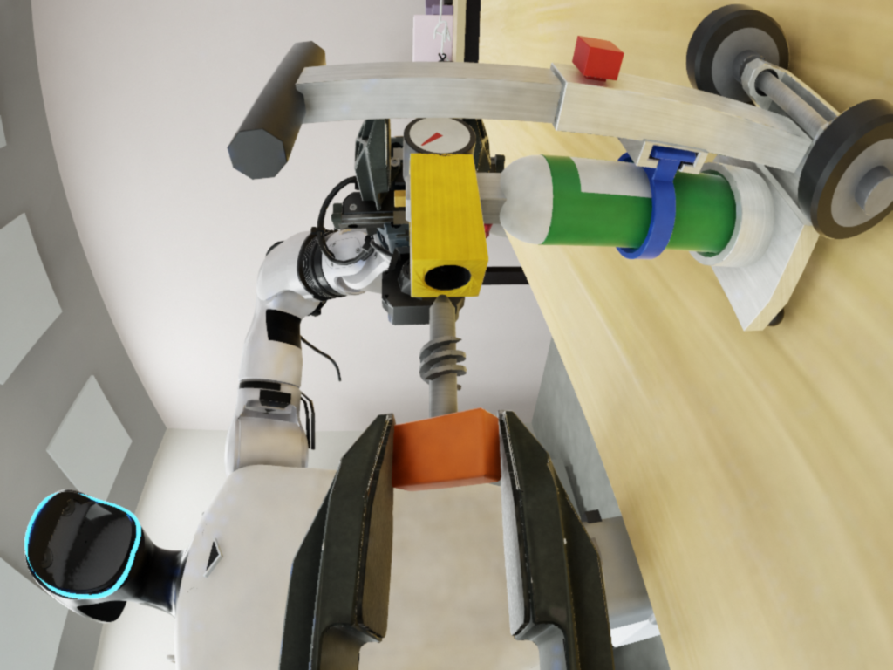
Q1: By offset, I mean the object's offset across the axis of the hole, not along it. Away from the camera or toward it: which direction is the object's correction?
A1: Toward the camera.
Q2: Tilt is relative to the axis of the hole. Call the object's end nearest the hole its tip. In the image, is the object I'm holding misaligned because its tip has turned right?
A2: Yes
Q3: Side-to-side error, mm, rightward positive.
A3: -1.8 mm
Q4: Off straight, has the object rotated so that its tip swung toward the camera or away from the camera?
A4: Away from the camera
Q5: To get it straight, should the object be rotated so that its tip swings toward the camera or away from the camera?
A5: Toward the camera
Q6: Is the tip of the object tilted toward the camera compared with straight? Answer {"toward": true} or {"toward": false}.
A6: {"toward": false}
